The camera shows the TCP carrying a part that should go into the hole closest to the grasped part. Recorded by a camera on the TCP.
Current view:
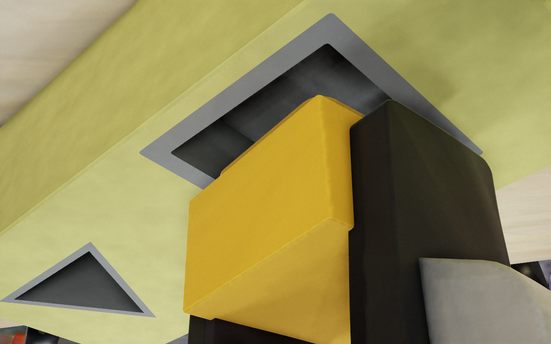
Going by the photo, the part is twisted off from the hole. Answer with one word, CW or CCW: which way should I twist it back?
CW
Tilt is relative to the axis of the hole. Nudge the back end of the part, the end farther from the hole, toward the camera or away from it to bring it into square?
Toward the camera
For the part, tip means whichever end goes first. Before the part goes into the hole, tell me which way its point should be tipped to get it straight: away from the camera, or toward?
Away
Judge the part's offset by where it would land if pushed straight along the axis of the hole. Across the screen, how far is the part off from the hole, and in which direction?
1.8 mm to the right
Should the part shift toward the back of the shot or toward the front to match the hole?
Toward the front
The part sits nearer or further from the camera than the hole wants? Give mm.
Further, 2.2 mm.
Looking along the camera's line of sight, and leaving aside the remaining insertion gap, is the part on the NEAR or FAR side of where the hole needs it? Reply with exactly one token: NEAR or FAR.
FAR
